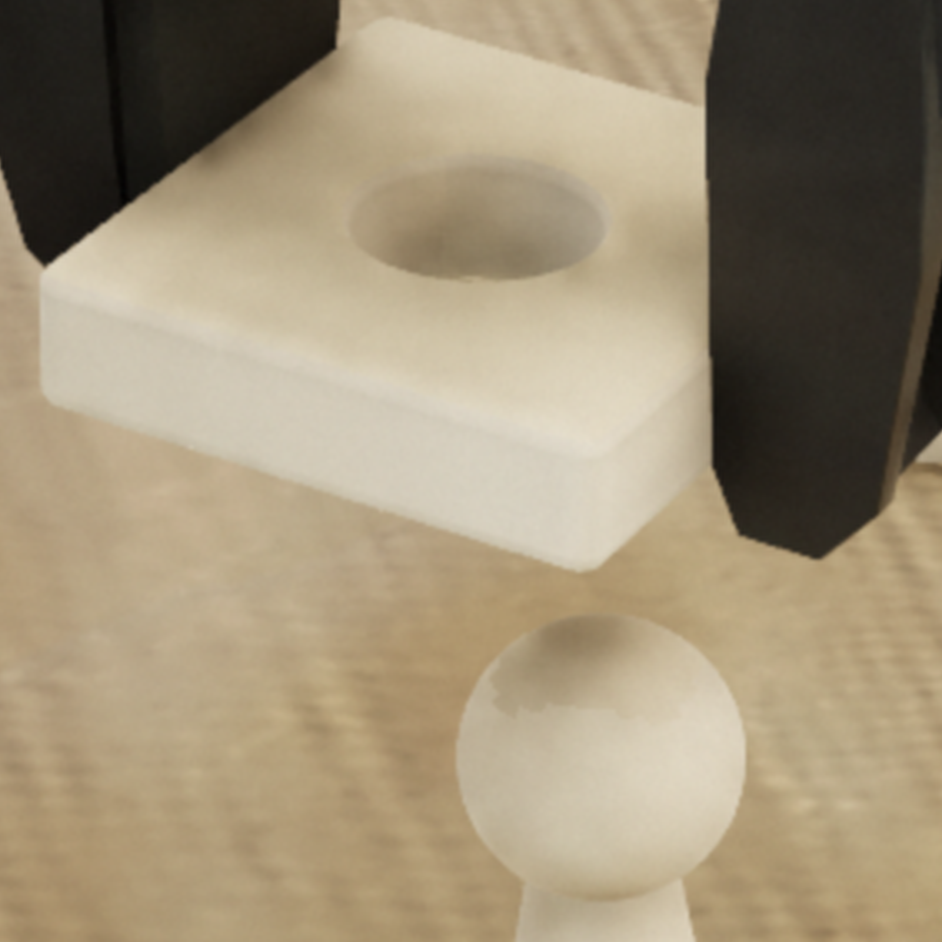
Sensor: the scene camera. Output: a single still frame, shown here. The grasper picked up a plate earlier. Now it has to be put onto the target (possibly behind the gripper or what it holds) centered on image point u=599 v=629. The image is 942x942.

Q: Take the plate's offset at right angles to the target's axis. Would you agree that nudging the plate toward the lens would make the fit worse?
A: No
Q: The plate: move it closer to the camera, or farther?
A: Closer
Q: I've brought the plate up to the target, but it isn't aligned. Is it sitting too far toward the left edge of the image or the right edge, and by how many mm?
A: The left edge, 7.9 mm
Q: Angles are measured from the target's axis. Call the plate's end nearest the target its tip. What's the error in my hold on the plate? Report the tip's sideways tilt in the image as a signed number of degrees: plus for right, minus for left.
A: -2.2°
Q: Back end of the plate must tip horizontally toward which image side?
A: Left
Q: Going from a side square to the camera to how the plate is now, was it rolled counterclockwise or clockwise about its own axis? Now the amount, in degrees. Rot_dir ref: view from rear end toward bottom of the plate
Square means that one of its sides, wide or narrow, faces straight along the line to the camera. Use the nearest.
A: 29.4 degrees clockwise
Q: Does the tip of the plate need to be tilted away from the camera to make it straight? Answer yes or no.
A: no
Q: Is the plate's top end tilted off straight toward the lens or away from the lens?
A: Toward the lens, 6.7 degrees.
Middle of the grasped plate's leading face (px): [478, 349]
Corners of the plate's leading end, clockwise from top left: [26, 409], [377, 137], [914, 292], [591, 585]
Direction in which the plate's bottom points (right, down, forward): [-0.04, 0.84, 0.54]
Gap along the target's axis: 18.8 mm
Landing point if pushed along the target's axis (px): [485, 600]
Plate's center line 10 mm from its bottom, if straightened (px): [475, 212]
